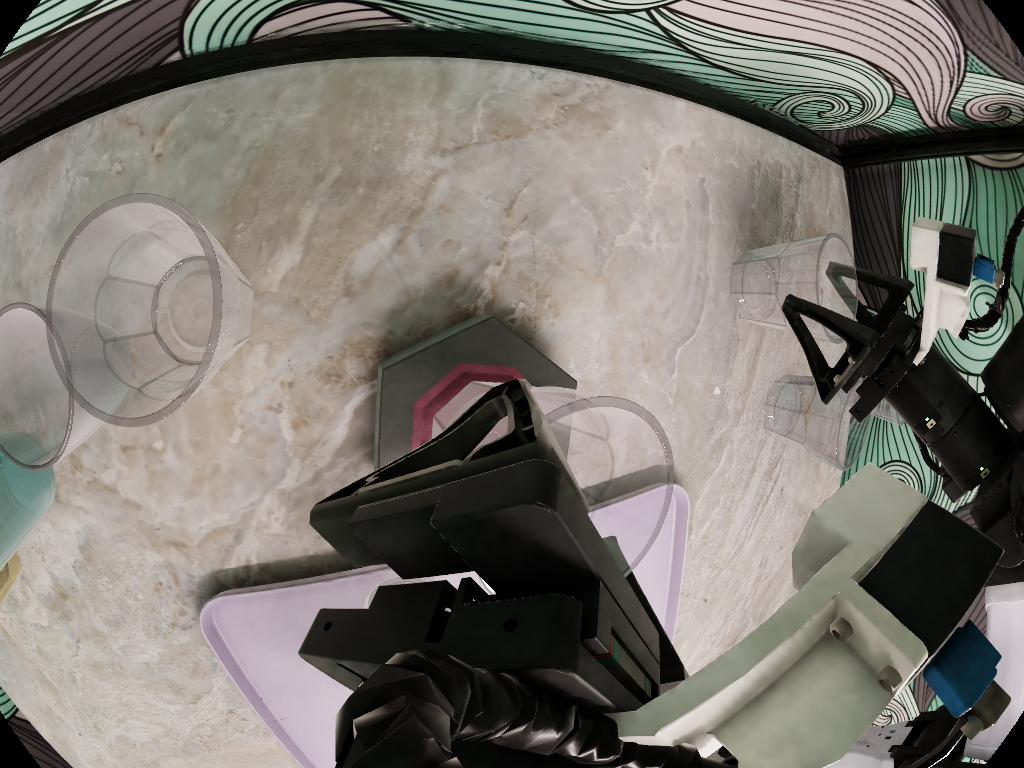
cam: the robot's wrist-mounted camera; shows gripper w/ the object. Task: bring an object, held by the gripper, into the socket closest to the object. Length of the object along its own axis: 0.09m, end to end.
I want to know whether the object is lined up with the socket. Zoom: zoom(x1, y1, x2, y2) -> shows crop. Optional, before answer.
zoom(380, 350, 600, 570)
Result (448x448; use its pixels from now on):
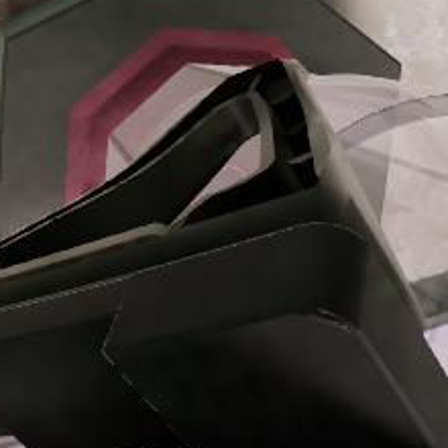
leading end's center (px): (220, 183)
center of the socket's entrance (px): (207, 171)
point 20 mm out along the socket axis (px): (232, 194)
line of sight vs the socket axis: 23 degrees
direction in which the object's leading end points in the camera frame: [-0.42, -0.18, 0.89]
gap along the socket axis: 4.6 mm
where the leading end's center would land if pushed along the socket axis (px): (214, 178)
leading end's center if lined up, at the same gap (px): (212, 176)
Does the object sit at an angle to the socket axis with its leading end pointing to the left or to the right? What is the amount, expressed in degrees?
left, 4 degrees
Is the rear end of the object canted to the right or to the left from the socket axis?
right
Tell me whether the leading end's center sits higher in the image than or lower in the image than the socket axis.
lower
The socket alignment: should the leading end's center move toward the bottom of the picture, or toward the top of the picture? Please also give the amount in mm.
up, 2.1 mm
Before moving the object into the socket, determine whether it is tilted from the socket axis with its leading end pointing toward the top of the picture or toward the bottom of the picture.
up
